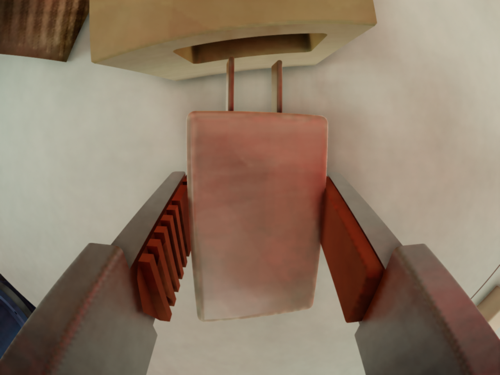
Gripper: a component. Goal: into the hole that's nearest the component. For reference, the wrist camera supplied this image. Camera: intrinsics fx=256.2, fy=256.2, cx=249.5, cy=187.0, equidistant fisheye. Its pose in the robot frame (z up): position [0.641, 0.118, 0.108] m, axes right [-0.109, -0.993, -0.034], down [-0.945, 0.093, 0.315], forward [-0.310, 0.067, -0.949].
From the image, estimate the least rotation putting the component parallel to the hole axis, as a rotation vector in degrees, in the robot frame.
[0, -8, 6]
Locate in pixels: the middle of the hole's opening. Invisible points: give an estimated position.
(250, 48)
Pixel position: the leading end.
(253, 60)
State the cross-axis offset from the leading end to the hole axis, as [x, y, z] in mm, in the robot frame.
[0.0, 0.4, 2.9]
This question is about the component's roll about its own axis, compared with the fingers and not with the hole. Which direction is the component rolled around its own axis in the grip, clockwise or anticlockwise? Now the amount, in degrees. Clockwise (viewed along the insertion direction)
12 deg clockwise
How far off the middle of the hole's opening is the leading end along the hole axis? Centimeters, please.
0.30 cm
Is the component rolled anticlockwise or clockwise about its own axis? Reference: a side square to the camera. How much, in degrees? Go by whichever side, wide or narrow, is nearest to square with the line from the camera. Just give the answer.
12 deg clockwise
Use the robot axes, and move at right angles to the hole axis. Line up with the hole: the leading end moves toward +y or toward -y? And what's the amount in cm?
0.04 cm +y
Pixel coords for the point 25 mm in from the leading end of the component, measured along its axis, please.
(253, 153)
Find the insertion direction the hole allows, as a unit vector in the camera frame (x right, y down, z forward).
[-0.11, -0.94, -0.31]
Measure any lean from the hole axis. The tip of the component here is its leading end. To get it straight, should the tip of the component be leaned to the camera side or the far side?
Lean it 8° to the camera side.
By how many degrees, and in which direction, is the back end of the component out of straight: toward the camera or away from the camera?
8°, toward the camera
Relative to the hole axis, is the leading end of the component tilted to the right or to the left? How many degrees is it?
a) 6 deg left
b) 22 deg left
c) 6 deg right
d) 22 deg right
c
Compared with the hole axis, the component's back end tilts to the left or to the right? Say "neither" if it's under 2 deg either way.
left
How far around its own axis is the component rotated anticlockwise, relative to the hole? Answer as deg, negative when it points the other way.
-14
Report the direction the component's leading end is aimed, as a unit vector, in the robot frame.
[0.98, -0.11, -0.14]
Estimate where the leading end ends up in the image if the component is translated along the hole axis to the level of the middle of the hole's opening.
(252, 50)
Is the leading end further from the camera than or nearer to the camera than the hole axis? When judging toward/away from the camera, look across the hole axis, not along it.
further
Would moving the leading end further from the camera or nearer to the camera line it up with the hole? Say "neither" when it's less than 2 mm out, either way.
nearer
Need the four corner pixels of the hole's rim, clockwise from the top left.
(170, 50), (329, 33), (310, 52), (194, 64)
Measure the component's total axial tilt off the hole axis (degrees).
10
